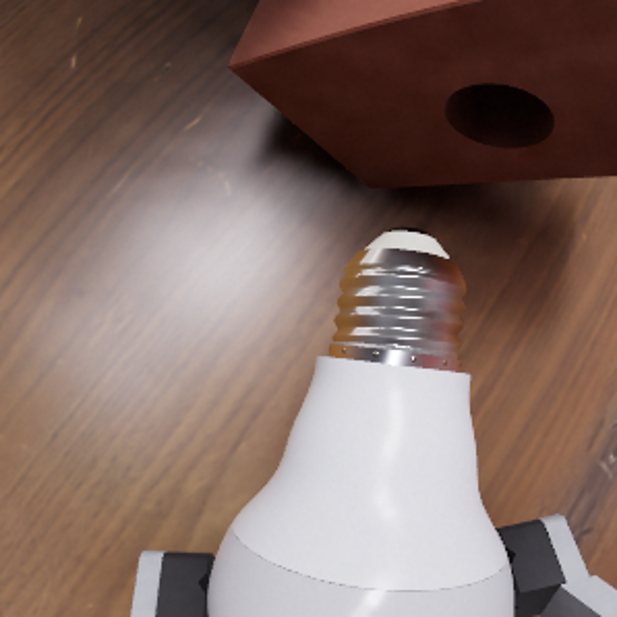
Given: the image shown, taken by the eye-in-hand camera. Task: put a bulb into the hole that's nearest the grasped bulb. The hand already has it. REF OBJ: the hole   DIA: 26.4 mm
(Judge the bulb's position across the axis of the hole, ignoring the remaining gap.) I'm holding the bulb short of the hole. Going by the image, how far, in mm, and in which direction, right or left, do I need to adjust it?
14.4 mm, right
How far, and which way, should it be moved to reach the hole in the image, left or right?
14.4 mm right
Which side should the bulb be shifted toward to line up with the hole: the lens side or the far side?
the far side
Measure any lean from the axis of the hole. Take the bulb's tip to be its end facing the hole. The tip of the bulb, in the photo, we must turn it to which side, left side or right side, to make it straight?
right
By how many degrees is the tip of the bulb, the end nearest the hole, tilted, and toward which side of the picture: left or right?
6.1° to the left
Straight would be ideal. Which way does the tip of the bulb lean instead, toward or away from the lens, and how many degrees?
Toward the lens, 5.0°
